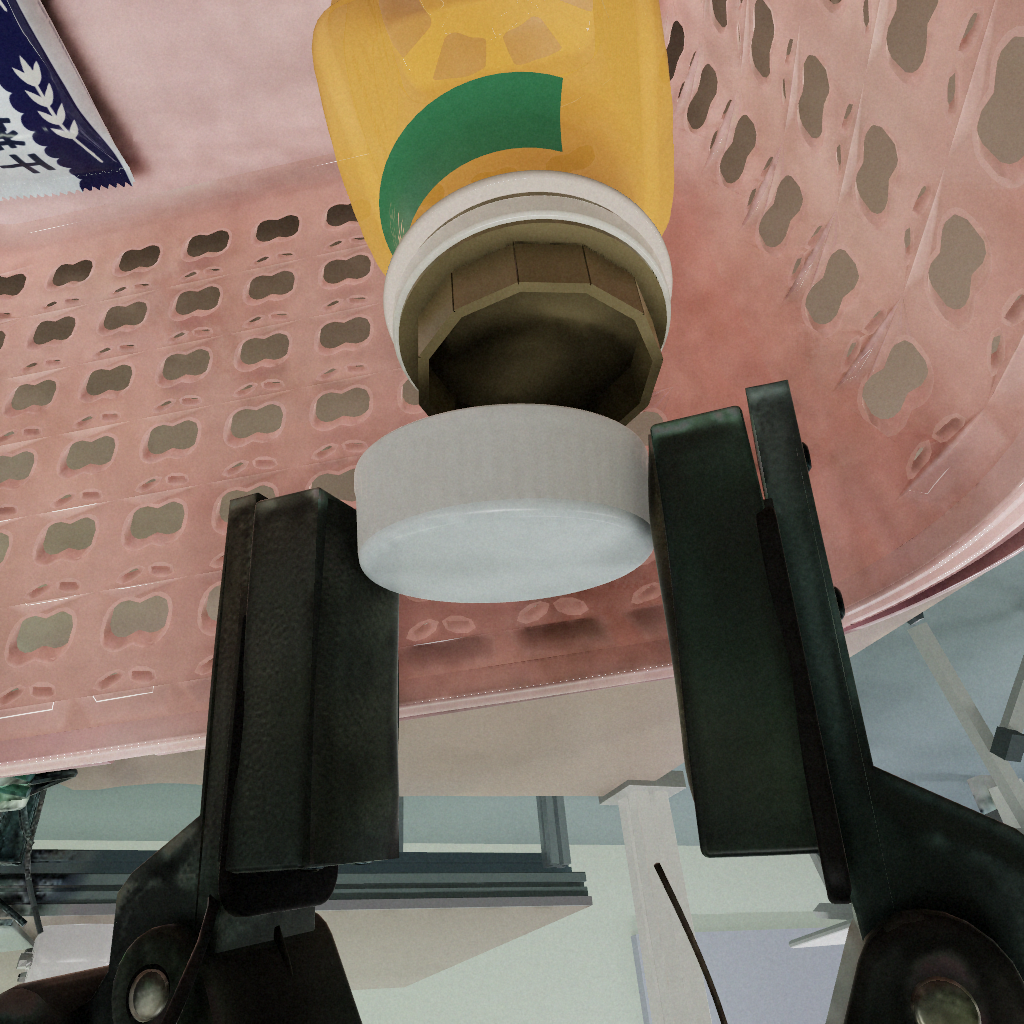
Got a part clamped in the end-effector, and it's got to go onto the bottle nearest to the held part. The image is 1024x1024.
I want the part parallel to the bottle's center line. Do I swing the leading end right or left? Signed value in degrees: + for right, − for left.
-2
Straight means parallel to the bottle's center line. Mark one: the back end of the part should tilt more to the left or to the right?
right
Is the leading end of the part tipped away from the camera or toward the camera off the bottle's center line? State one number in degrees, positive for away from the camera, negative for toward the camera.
-14
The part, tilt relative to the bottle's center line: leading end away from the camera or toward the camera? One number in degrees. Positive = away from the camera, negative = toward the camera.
-14
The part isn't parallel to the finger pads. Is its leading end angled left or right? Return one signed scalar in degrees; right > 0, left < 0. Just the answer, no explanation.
0
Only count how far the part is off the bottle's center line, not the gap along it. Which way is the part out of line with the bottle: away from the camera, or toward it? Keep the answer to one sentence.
It is out of line away from the camera.
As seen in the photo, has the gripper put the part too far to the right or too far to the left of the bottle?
It has put it too far to the left.
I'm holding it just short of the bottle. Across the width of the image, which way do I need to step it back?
To the right.
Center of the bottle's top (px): (539, 382)
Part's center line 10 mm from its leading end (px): (507, 545)
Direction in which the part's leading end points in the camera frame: [-0.07, -0.93, 0.37]
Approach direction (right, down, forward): [-0.08, -0.81, 0.59]
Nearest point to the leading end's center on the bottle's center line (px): (547, 438)
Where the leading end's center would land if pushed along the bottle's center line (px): (497, 419)
